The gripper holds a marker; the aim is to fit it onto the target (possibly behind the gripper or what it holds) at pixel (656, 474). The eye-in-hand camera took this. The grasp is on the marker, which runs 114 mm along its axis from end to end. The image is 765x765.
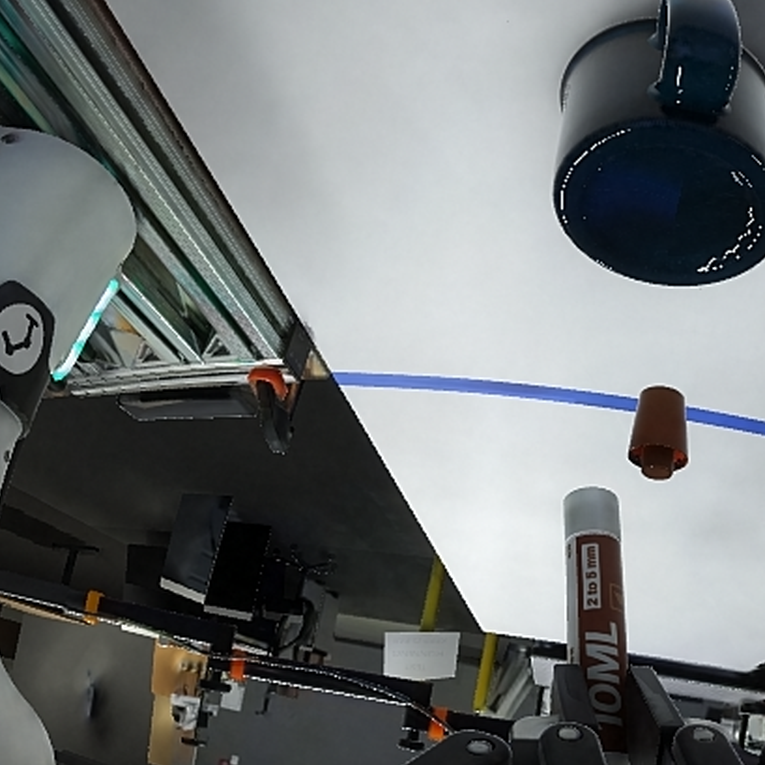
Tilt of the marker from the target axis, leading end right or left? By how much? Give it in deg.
Left, 9 degrees

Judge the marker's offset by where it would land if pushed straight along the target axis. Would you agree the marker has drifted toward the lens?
No

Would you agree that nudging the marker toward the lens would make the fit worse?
No

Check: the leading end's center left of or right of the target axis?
Left

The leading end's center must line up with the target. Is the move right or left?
Right

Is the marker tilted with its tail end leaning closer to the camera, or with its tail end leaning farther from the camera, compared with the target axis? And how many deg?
Closer, 10 degrees

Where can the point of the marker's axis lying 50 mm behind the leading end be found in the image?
(597, 649)

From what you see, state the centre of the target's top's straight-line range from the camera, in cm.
19.6 cm

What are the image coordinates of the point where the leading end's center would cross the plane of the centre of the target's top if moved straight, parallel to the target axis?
(593, 482)
